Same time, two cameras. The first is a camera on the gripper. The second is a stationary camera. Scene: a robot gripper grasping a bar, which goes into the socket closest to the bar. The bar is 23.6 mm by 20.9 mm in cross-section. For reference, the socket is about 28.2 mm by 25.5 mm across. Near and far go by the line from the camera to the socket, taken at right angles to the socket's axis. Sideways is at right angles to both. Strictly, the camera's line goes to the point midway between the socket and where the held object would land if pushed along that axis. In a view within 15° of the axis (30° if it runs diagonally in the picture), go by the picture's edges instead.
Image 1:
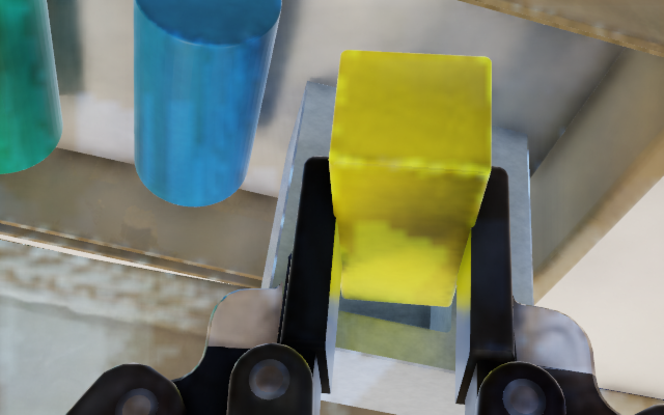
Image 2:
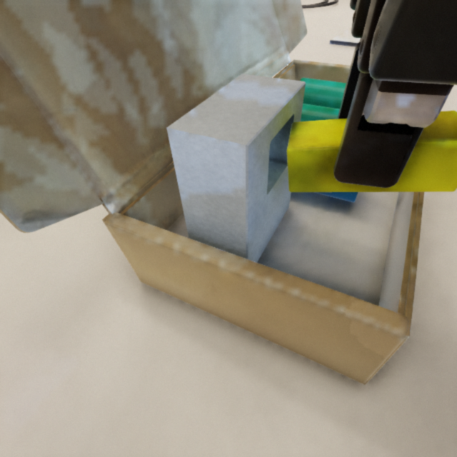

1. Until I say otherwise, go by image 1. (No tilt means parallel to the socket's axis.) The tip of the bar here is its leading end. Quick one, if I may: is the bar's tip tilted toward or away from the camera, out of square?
Away
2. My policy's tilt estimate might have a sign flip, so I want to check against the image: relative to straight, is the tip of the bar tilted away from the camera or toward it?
The tip is tilted away from the camera.
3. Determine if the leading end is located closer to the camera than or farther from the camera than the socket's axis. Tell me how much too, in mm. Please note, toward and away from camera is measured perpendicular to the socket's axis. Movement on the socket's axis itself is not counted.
0 mm
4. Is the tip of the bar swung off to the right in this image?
Yes.
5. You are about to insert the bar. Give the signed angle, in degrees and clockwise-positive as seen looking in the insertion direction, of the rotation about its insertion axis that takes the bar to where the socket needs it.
+2°
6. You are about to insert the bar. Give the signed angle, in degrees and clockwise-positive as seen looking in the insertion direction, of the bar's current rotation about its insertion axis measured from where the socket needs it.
-2°
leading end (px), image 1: (398, 259)
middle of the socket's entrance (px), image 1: (392, 269)
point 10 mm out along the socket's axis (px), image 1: (406, 247)
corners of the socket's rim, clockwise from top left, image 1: (338, 209), (454, 234), (450, 333), (325, 307)
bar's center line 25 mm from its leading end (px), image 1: (403, 209)
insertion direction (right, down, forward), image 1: [-0.22, 0.53, 0.82]
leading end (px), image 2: (290, 157)
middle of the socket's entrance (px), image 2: (280, 154)
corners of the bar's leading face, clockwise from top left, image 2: (291, 121), (293, 163), (288, 193), (286, 149)
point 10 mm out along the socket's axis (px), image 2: (303, 159)
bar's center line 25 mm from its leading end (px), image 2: (353, 154)
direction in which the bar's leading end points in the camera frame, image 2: [-0.95, -0.03, 0.30]
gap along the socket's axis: 4 mm
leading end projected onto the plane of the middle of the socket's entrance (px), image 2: (280, 155)
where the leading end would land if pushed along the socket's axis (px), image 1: (393, 268)
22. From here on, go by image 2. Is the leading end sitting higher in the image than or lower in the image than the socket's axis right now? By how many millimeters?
0 mm
